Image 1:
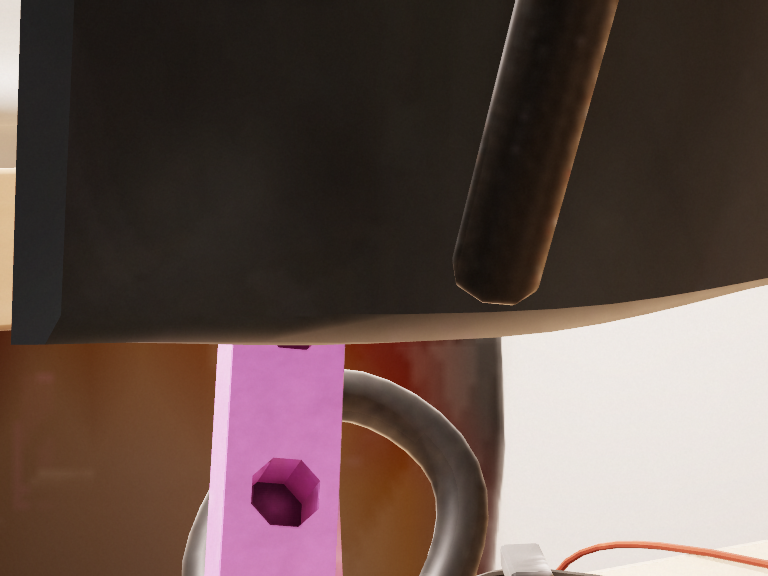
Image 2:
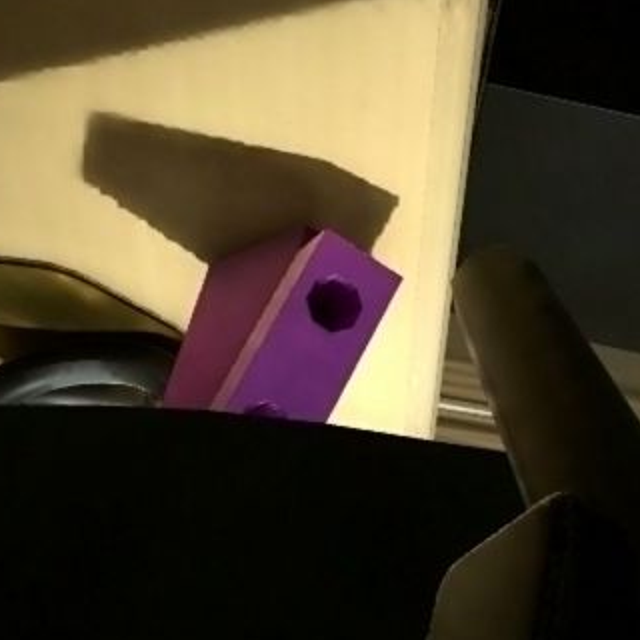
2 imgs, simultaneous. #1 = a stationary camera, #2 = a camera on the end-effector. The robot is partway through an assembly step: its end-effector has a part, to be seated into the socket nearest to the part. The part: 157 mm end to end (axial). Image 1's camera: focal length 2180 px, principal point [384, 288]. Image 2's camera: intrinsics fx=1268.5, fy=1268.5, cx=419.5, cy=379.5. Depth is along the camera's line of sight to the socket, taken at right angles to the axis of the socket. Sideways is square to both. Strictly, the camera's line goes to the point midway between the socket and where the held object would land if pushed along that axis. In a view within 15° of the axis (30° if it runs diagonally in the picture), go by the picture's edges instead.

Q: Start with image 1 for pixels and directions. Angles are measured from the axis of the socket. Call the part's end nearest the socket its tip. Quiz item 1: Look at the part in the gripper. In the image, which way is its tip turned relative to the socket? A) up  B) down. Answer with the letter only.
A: B
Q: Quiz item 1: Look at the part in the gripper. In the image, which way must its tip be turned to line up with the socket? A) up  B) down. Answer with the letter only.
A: A
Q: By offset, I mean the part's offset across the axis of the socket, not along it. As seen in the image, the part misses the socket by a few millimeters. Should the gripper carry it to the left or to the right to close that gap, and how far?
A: To the left, 8.0 mm
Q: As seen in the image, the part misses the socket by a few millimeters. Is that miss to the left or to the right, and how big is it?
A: To the right, 8.0 mm
